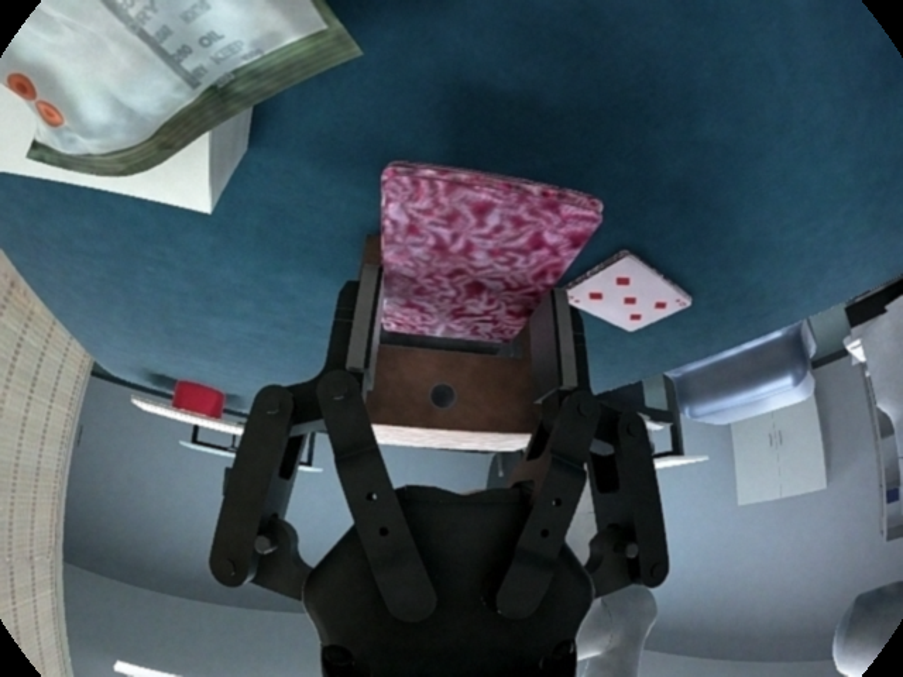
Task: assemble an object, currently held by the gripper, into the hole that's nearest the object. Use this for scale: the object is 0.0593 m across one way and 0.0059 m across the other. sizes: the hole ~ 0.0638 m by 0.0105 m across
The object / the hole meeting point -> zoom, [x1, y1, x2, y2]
[290, 130, 580, 420]
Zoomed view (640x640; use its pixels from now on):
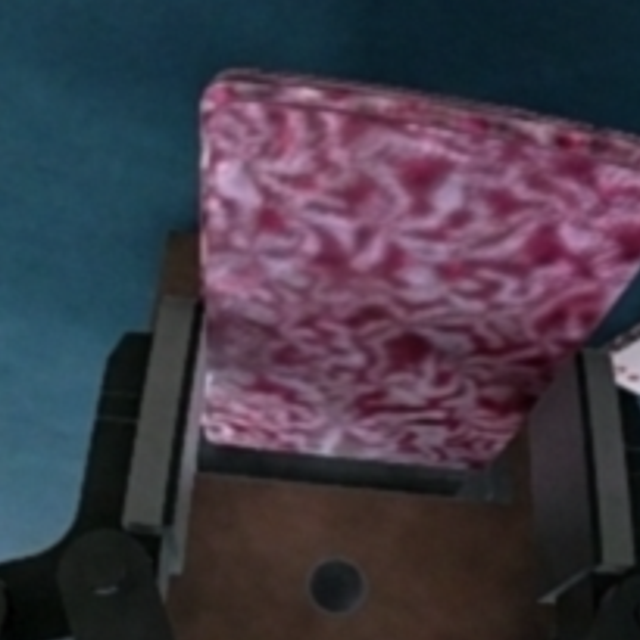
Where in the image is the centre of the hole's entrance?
(342, 462)
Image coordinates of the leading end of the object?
(349, 444)
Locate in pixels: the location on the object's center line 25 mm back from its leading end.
(370, 384)
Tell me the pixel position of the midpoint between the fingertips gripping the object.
(383, 364)
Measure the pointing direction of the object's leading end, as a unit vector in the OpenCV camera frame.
[-0.15, 0.40, 0.90]
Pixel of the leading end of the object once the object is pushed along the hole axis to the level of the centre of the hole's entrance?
(346, 450)
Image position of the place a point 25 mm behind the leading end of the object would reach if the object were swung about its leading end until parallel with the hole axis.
(371, 384)
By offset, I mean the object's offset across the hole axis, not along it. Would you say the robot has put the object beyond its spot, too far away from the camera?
Yes
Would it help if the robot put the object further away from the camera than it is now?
No
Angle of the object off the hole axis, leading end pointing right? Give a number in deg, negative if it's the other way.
1
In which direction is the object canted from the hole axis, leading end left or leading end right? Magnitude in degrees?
1 degree right
